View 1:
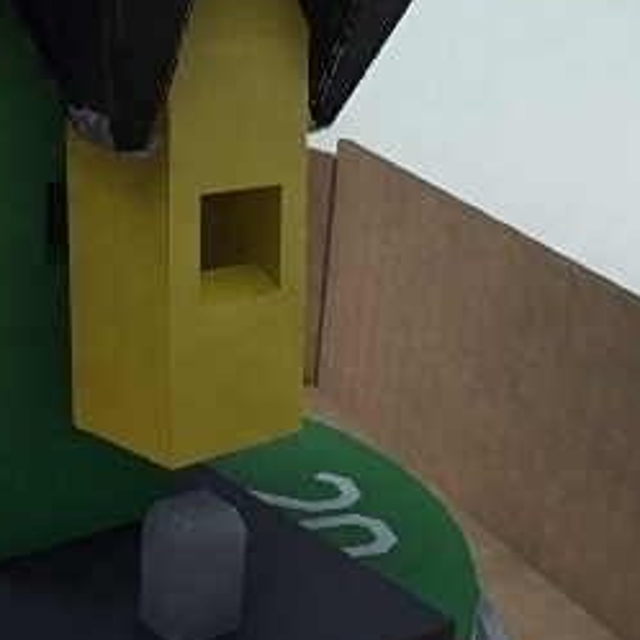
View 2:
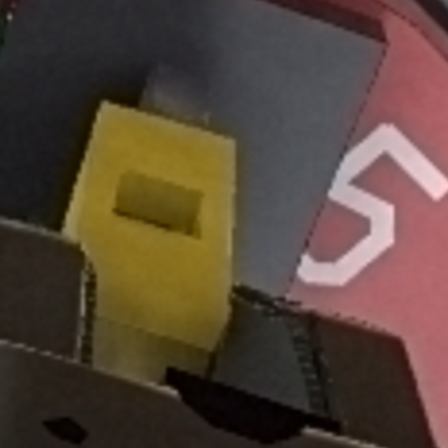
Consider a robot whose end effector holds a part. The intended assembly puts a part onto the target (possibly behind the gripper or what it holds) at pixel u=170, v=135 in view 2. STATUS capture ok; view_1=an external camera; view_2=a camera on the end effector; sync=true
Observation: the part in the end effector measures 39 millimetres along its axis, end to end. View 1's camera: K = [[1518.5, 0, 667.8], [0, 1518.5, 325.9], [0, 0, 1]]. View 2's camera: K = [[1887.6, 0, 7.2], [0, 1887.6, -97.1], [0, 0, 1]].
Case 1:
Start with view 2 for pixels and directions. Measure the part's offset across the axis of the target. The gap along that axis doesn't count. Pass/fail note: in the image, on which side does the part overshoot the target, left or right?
Left
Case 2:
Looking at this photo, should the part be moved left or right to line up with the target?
It should be moved right.
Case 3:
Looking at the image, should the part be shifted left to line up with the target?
No
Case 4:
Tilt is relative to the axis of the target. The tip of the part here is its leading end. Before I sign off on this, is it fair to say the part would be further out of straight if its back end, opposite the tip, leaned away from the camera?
Yes
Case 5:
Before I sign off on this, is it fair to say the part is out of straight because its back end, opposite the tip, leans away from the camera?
Yes
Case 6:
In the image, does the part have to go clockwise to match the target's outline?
Yes.
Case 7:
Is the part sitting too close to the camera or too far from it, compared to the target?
Too far
